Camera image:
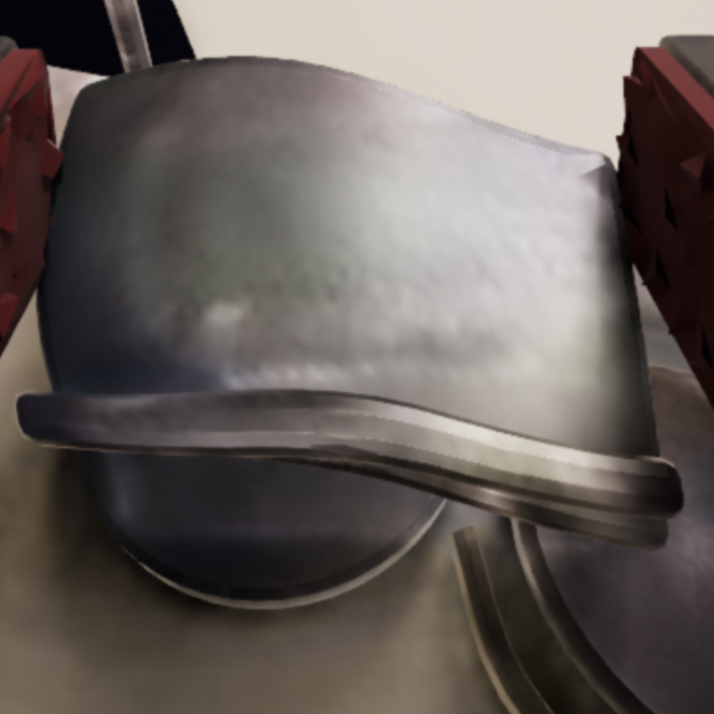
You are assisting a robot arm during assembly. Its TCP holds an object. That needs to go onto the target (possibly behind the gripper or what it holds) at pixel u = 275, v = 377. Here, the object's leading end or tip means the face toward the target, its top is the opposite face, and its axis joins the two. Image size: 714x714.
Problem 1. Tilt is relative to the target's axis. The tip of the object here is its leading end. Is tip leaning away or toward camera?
away
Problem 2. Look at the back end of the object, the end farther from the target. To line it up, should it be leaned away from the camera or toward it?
Away
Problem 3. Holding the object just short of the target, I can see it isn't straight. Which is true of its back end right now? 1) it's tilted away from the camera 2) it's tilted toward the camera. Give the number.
2
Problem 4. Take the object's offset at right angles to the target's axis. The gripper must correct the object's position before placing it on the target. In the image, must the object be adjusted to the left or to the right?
To the left
